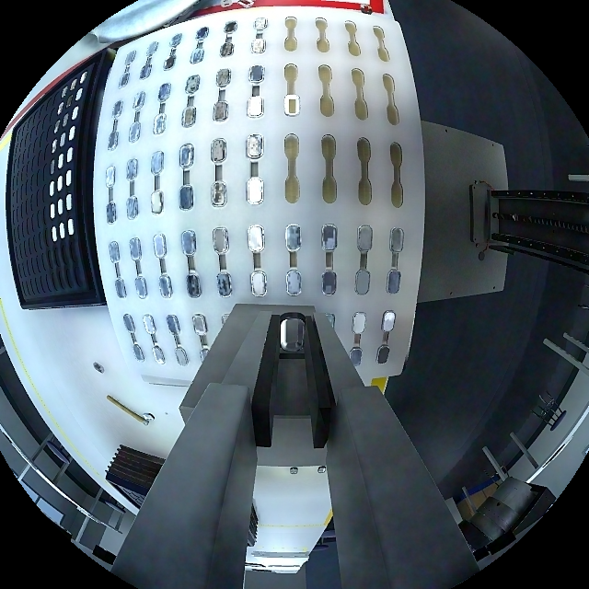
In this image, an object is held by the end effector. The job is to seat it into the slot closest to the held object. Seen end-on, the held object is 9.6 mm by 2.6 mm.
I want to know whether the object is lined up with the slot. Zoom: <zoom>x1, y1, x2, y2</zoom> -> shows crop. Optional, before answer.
<zoom>240, 280, 340, 380</zoom>
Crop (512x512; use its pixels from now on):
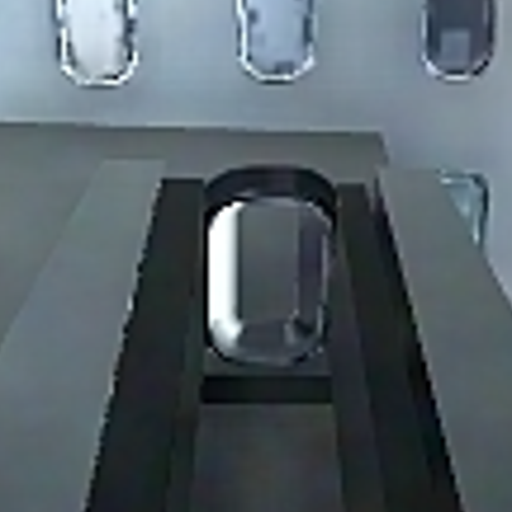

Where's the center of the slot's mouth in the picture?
[261, 389]

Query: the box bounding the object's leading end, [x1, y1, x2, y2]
[207, 346, 320, 371]

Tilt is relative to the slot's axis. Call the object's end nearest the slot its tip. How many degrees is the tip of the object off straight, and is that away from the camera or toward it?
11°, away from the camera

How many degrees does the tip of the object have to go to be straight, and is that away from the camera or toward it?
11°, toward the camera

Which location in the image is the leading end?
[264, 358]
